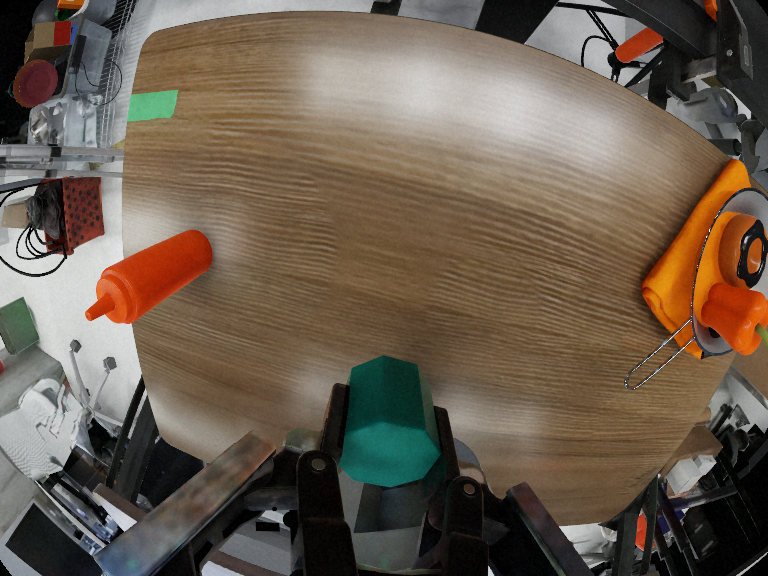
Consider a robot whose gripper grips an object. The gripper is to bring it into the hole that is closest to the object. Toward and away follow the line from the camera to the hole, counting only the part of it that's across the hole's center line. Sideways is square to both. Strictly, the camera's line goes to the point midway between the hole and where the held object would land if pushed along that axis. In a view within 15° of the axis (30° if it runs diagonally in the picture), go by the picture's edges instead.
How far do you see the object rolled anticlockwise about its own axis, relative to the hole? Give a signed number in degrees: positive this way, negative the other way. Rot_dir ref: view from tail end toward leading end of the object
4.5

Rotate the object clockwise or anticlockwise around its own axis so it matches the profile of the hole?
Clockwise

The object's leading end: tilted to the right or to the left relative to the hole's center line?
Right

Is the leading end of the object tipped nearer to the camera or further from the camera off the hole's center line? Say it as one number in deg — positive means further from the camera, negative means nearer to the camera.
3.4

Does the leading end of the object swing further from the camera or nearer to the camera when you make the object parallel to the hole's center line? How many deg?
3.4° nearer

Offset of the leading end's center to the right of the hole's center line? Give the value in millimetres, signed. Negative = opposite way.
17.4

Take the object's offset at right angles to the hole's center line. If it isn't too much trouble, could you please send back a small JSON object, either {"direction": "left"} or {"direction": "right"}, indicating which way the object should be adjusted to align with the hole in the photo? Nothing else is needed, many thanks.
{"direction": "left"}

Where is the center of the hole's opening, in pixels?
(395, 494)

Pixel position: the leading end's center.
(405, 446)

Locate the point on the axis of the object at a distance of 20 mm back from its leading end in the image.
(385, 419)

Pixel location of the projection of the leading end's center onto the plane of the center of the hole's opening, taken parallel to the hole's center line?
(429, 483)
